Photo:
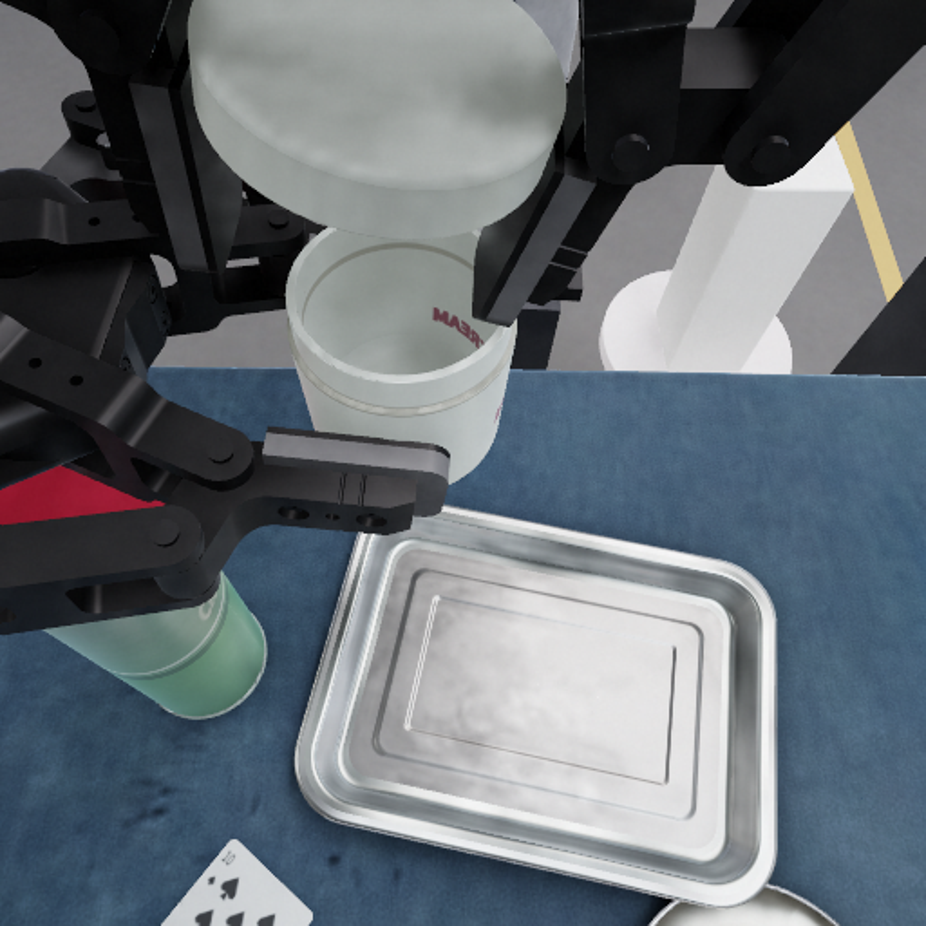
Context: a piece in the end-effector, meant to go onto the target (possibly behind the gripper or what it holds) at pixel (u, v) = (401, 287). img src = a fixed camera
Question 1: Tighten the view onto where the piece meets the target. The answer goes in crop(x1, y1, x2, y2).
crop(100, 0, 630, 530)
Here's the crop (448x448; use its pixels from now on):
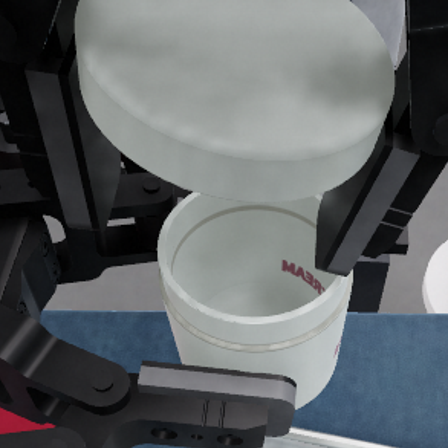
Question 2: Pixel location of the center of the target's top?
(255, 243)
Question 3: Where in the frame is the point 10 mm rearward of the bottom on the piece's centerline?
(244, 39)
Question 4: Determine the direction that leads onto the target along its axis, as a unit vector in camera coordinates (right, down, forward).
[-0.04, 0.48, 0.88]
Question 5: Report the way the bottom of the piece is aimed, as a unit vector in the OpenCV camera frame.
[-0.22, 0.47, 0.86]
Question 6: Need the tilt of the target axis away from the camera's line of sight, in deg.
42
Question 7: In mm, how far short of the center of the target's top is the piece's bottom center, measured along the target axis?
39 mm
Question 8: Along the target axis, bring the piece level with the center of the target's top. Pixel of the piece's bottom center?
(245, 241)
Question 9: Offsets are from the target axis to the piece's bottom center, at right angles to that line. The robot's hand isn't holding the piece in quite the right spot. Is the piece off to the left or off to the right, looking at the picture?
It's off to the left.
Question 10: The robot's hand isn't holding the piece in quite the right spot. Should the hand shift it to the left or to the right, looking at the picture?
It should shift it to the right.
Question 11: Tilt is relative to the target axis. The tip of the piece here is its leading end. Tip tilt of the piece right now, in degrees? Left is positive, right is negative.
+10°
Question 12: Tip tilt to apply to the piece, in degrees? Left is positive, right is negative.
-10°
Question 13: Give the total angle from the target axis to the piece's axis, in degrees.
10
